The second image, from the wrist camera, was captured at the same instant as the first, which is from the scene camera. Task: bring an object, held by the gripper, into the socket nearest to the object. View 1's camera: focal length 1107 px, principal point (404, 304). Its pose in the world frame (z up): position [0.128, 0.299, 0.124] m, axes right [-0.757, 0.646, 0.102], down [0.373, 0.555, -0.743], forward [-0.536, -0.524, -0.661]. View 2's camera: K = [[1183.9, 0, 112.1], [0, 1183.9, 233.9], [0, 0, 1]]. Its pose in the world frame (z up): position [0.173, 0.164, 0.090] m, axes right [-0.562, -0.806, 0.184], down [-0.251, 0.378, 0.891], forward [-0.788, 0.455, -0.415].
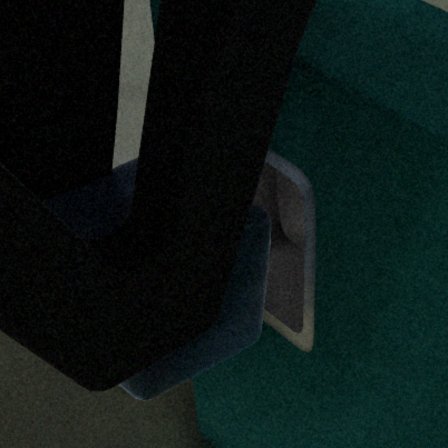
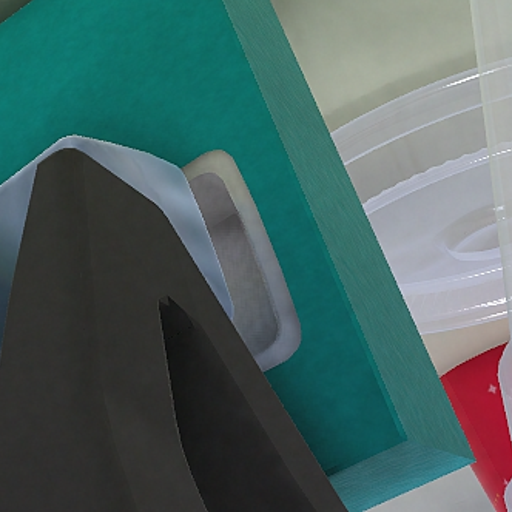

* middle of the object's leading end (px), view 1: (220, 241)
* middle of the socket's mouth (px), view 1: (249, 228)
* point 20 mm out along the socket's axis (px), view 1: (86, 294)
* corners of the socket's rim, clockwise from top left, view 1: (190, 110), (303, 186), (308, 345), (204, 262)
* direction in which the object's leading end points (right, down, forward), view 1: [0.66, -0.41, 0.62]
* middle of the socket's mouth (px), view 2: (167, 295)
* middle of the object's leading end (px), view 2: (150, 282)
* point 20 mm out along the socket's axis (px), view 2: (50, 248)
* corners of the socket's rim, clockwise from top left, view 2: (63, 258), (219, 162), (287, 338), (114, 429)
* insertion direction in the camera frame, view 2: [0.56, 0.25, 0.79]
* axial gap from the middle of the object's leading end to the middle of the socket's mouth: 3.5 mm
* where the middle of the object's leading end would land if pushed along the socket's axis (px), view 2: (168, 289)
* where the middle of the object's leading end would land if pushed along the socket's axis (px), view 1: (247, 230)
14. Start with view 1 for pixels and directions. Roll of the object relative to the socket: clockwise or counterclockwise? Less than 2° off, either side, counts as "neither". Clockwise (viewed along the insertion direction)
clockwise
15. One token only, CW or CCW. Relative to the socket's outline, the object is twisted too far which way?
CW
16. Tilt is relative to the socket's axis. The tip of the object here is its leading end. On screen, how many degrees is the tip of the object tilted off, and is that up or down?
4°, up
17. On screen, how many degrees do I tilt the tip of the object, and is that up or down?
4°, down
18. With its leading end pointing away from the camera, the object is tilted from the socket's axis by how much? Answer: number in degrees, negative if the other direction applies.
7
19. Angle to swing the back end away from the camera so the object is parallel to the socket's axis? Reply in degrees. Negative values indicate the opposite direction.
7
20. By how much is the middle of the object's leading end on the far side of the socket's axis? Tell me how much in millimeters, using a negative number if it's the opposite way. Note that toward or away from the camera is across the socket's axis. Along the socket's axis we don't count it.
0.6
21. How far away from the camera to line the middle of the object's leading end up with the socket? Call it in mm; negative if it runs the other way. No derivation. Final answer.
-0.6
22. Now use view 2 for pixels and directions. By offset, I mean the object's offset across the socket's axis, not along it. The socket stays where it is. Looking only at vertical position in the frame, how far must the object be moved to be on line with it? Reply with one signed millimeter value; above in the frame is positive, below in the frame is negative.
-0.6 mm
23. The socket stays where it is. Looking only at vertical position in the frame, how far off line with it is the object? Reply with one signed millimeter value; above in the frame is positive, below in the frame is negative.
+0.6 mm
